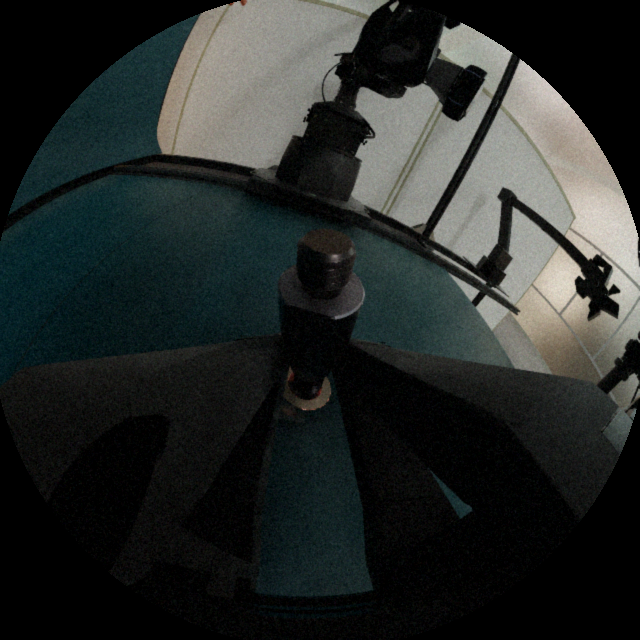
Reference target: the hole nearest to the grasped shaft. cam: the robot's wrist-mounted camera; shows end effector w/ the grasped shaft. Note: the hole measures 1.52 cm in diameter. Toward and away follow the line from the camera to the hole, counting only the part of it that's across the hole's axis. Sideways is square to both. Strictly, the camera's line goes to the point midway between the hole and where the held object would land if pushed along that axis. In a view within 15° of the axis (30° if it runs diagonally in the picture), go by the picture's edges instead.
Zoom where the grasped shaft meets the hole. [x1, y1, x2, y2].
[270, 310, 390, 430]
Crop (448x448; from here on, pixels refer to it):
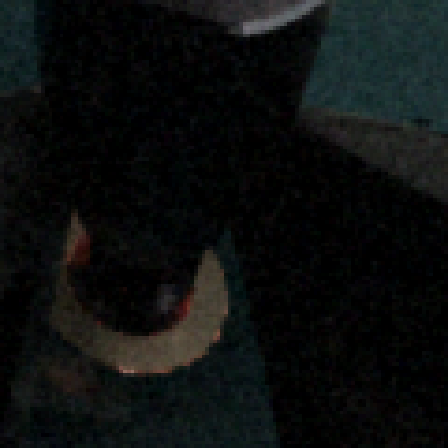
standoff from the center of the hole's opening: 4.5 mm
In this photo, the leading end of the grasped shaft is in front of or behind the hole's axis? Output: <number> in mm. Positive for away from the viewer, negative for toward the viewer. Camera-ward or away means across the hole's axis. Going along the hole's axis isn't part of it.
-1.9
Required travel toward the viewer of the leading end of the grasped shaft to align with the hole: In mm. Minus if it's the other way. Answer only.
-1.9
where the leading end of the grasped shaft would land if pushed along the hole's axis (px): [131, 293]
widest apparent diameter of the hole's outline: 129 px
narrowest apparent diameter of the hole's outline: 104 px
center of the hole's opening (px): [131, 277]
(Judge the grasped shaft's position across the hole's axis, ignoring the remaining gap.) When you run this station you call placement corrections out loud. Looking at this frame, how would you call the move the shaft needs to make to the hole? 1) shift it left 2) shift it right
1
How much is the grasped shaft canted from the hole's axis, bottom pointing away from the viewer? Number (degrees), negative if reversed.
15
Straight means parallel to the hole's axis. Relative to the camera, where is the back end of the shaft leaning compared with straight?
Toward the camera
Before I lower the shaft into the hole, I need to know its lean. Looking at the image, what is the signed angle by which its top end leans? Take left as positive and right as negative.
10°
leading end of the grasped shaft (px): [144, 274]
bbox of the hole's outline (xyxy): [68, 224, 191, 335]
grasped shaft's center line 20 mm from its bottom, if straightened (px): [211, 171]
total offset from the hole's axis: 2.2 mm
